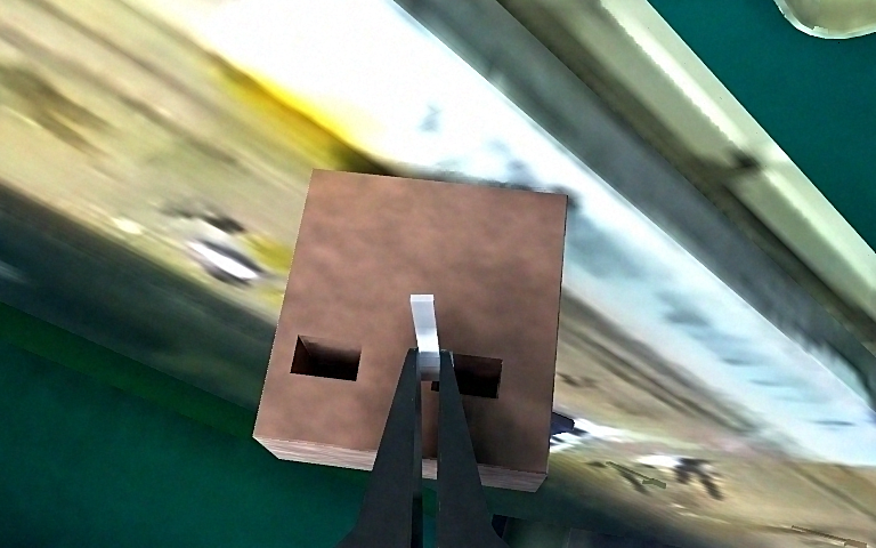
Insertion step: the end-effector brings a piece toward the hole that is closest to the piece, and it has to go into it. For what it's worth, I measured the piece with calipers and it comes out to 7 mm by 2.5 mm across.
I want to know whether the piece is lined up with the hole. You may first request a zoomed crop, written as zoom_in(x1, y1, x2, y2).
zoom_in(330, 260, 560, 490)
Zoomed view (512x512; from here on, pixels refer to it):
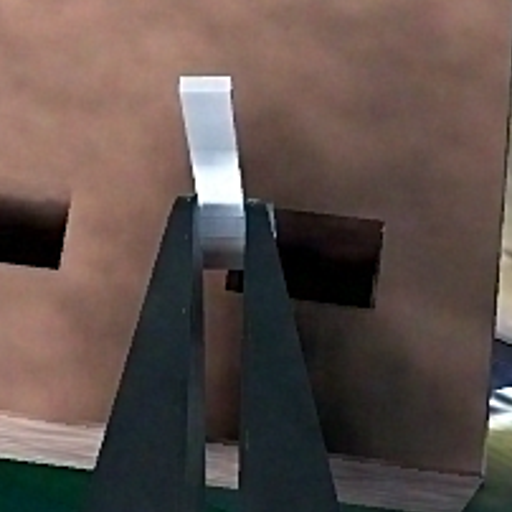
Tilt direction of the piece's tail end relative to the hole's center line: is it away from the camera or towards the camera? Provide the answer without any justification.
away
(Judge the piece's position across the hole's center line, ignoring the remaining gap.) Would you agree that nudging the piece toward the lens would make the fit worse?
Yes
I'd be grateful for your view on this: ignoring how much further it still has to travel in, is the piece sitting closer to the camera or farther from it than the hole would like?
closer
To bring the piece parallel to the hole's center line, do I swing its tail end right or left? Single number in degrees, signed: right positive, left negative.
1
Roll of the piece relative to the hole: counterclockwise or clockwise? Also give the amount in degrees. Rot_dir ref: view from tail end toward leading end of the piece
counterclockwise, 7°
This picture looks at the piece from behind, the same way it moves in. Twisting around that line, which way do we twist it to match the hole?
Clockwise.
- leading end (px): [227, 252]
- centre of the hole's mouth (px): [305, 255]
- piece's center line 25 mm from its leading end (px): [207, 116]
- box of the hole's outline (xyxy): [224, 203, 384, 309]
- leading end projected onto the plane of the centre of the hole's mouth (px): [228, 265]
